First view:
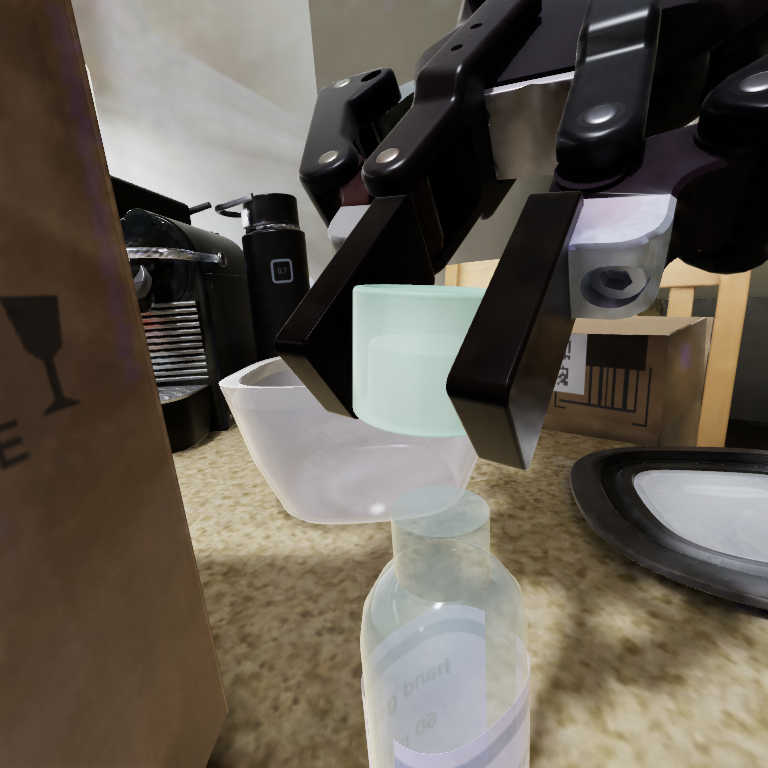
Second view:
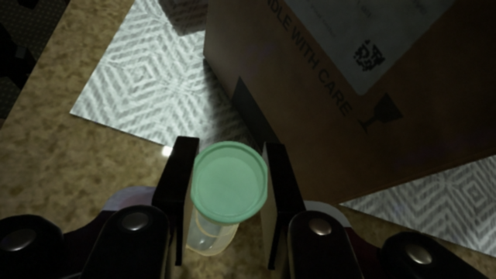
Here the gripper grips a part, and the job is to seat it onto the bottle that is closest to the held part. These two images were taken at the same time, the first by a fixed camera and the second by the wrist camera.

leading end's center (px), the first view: (424, 411)
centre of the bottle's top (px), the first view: (439, 508)
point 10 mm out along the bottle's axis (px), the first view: (436, 460)
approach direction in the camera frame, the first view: [0.07, 0.97, 0.22]
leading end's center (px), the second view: (226, 191)
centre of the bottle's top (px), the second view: (219, 212)
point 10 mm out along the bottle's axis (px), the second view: (223, 210)
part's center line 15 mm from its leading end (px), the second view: (228, 183)
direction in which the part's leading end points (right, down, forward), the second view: [-0.12, 0.34, 0.93]
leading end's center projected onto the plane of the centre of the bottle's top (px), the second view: (218, 199)
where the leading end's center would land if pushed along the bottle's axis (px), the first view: (430, 523)
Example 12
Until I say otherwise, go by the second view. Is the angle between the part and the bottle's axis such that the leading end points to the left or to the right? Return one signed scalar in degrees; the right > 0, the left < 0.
6
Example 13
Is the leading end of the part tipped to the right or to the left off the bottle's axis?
right
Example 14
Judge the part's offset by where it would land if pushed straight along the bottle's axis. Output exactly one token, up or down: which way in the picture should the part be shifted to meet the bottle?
down
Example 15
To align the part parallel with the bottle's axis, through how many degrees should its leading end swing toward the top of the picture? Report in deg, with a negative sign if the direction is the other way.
-1
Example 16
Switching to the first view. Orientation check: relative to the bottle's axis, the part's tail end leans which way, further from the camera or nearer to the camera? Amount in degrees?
nearer, 2°
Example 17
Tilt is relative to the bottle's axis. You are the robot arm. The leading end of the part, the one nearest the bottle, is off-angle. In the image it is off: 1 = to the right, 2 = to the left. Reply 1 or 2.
2
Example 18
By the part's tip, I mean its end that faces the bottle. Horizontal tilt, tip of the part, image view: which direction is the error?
Left
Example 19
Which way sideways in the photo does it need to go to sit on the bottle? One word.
right
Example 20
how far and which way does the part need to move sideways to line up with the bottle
1.7 mm right
